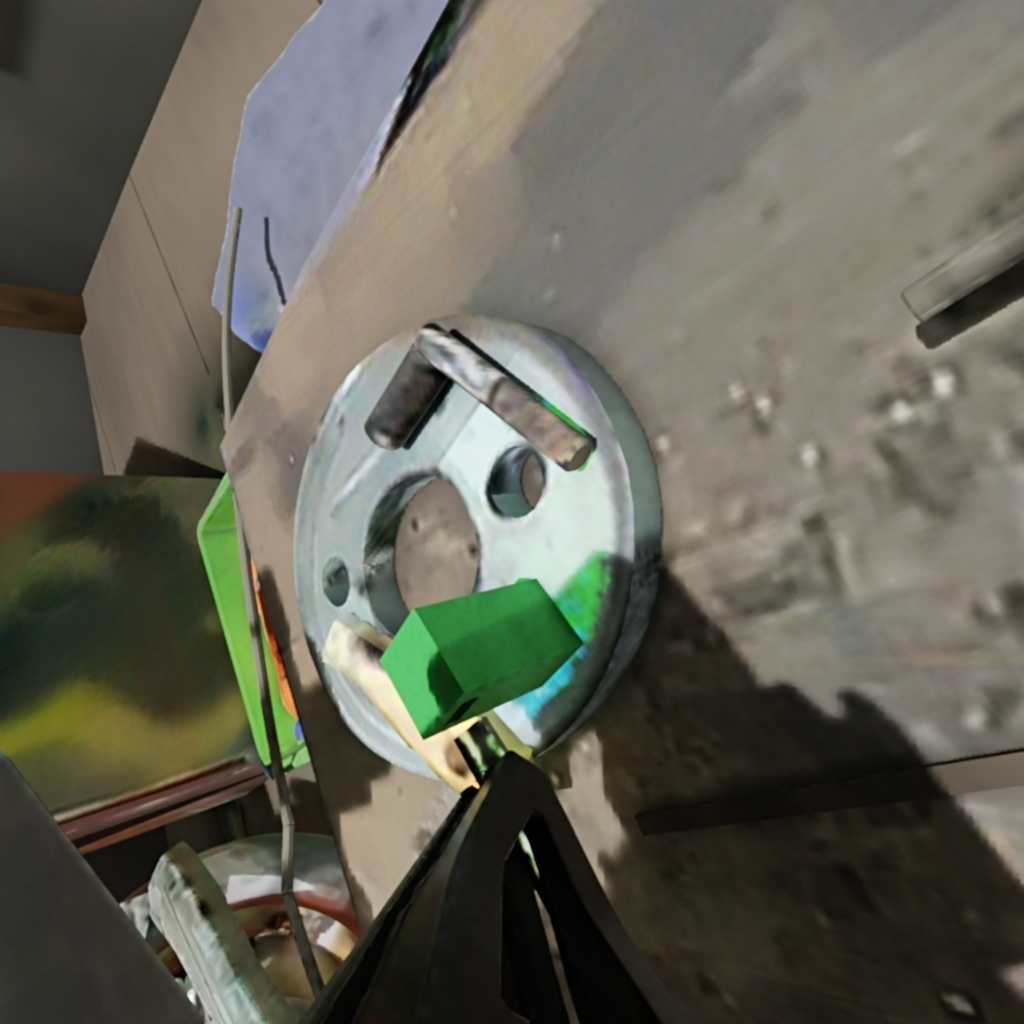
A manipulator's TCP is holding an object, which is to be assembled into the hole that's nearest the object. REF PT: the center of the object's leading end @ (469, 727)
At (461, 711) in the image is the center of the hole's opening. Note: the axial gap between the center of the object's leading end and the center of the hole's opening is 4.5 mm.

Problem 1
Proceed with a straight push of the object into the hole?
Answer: No. Roll the object 27.7 degrees counterclockwise, as seen from its tail end. Then guide it straight in.
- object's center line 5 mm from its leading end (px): (480, 745)
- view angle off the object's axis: 78.5 degrees
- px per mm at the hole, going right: 4.1
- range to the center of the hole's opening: 16.1 cm
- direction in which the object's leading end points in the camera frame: [-0.55, -0.72, 0.43]
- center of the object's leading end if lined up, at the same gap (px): (470, 726)
